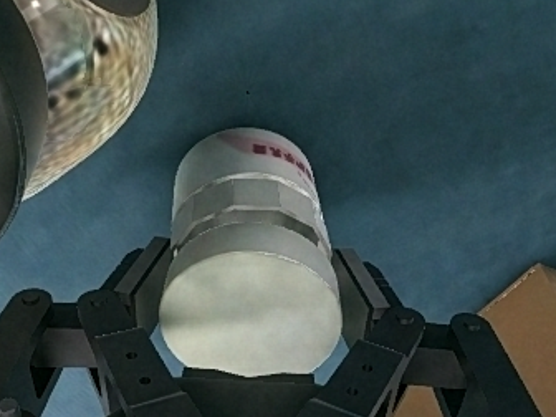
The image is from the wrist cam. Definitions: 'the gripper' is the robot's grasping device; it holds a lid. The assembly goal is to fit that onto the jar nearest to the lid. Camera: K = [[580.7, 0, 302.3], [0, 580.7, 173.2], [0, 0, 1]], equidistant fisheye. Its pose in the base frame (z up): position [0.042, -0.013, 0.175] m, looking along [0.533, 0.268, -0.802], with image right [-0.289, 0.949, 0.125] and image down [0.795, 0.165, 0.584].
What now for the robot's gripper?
Tilt the lid's rear end 4.9° to the right and 8.6° further from the camera, pivoting on its leading end. Shift the lid 4.4 mm nearer to the camera. Then guide it straight on.
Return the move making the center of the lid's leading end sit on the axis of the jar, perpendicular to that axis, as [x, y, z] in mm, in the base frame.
[-4.3, -1.0, 0.0]
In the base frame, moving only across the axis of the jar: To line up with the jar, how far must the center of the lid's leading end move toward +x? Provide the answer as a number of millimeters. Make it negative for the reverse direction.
-4.3
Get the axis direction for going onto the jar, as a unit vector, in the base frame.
[0.00, 0.00, -1.00]
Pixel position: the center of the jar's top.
(250, 268)
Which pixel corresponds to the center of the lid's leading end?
(251, 293)
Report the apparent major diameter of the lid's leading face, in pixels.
171 px
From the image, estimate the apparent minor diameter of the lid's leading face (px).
132 px
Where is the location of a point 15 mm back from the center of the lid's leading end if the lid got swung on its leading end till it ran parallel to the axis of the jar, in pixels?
(254, 330)
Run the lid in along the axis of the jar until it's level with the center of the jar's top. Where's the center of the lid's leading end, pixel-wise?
(250, 277)
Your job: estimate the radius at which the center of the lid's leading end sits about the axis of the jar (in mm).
4.4 mm
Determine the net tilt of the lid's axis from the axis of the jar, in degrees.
9.8°
